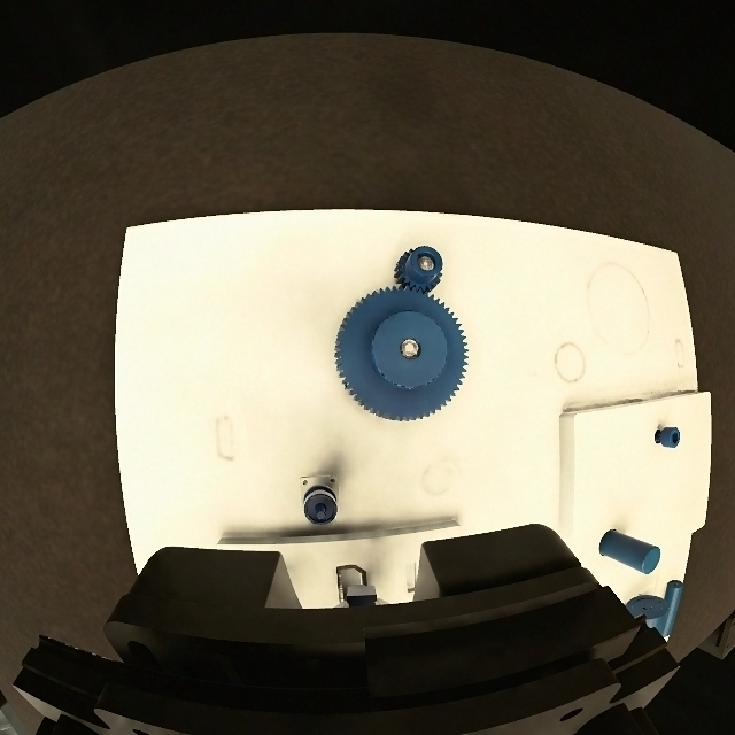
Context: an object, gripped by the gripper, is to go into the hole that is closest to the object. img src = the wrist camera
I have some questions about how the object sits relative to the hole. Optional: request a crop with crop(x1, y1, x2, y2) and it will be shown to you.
crop(290, 540, 410, 660)
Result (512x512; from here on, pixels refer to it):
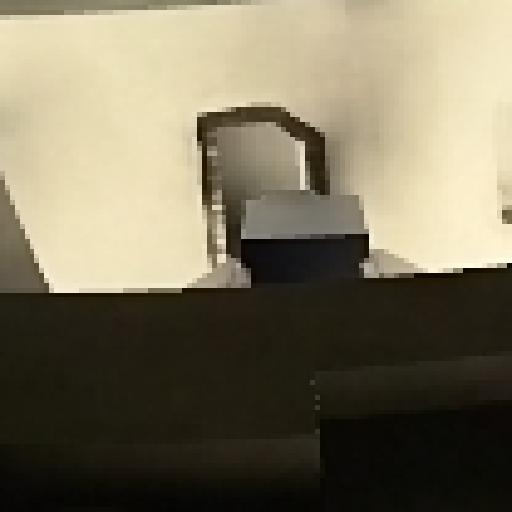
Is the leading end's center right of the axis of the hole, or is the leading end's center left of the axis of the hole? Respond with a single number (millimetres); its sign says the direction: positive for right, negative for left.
+2.6
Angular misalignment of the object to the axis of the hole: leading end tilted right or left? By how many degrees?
3 degrees right
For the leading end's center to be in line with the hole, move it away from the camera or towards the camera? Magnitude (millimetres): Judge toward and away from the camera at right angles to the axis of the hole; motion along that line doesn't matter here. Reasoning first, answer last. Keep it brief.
Leading end at (306, 263), hole at (264, 192)
Gap along the axis ≈ 7.7 mm
Pushed straight in, it lands at (297, 229)
Its miss has a component of 43.3 px away from the camera
Scale that way ≈ 7.39 px/mm
Offset = 43.3 / 7.39 = 5.9 mm
Answer: 5.9 mm towards
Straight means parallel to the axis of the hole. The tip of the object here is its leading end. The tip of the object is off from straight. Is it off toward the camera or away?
away
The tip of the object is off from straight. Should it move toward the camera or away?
toward
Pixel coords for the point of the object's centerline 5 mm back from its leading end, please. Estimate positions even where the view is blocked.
(307, 276)
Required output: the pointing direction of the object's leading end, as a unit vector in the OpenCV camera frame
[-0.03, 0.33, 0.94]
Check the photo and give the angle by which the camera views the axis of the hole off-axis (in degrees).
29
